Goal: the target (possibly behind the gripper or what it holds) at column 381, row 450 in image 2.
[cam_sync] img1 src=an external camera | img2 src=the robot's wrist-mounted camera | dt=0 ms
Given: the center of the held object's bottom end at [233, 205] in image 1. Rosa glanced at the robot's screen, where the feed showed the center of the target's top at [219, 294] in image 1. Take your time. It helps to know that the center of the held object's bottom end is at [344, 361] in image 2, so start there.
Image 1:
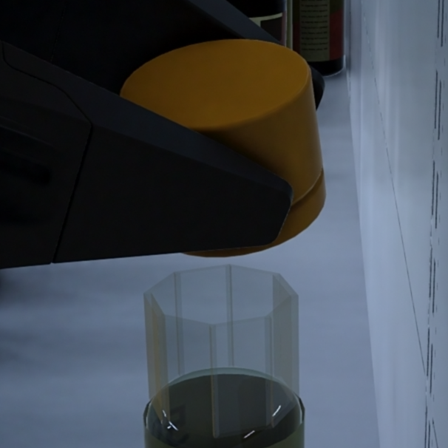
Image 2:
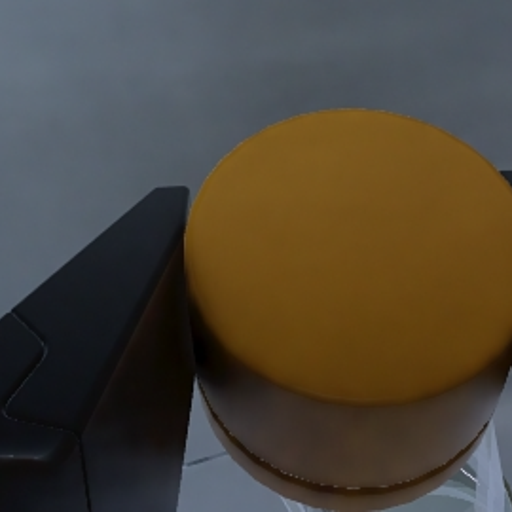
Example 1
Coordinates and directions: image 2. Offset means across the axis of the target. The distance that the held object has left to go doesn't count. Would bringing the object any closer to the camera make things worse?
No
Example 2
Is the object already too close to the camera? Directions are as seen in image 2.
No
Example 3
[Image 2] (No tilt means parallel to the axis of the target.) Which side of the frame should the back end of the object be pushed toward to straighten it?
Left
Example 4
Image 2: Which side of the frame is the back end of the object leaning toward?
Right
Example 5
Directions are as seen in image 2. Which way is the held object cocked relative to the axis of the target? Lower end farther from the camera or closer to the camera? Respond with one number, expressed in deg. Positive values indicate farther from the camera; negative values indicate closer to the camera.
+6.7
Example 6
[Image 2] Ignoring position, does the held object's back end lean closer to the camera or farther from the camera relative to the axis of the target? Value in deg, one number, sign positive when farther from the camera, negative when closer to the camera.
-6.7
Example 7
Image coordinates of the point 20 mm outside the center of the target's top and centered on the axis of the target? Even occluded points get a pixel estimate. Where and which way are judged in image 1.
[216, 192]
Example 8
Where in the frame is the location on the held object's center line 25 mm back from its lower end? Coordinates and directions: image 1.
[213, 82]
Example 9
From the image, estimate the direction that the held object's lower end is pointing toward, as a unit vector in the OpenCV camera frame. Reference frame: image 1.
[0.10, 0.84, 0.54]
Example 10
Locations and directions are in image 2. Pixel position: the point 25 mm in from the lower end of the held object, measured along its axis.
[358, 239]
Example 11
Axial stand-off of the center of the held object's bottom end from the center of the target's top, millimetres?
17.3 mm
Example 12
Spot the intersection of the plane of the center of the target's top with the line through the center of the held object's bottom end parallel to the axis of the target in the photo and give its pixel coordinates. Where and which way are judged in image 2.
[369, 429]
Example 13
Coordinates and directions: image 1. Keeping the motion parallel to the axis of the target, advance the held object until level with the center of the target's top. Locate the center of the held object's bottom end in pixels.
[236, 292]
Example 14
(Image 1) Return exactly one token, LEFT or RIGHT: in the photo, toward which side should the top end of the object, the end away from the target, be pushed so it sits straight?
RIGHT
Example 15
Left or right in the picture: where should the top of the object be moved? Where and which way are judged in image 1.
Right
